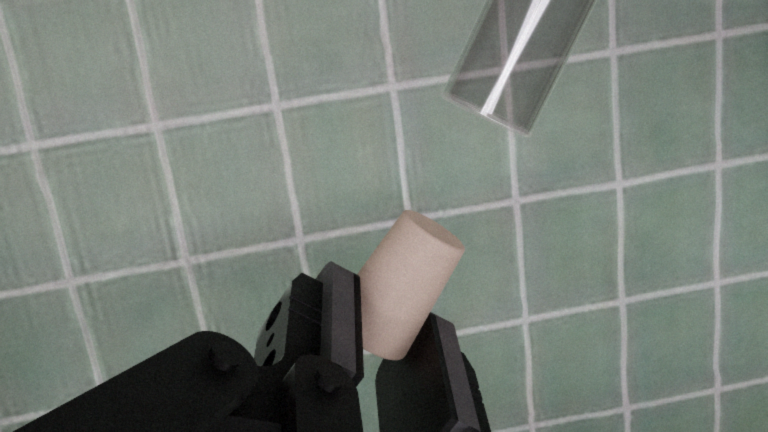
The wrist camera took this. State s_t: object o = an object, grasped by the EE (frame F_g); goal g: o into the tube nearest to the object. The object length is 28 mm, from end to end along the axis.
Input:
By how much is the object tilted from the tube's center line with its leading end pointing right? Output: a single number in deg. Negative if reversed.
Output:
7
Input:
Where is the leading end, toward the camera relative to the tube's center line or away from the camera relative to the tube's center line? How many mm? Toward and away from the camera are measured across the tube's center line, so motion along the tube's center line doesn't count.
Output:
Hard to tell from this view: somewhere between 2 mm toward and 19 mm away. I'd look again from closer, or from another side.
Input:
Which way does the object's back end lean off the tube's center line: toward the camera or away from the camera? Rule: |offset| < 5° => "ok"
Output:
ok
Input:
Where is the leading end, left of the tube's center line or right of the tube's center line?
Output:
Right
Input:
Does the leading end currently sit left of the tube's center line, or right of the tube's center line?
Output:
Right
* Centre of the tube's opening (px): [484, 117]
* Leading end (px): [435, 228]
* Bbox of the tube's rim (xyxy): [445, 98, 523, 135]
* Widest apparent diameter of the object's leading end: 74 px
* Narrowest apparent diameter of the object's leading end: 14 px
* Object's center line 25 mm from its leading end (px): [373, 323]
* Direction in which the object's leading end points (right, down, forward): [0.52, -0.83, -0.21]
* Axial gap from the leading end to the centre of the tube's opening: 26 mm
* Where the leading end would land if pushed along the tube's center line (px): [488, 118]
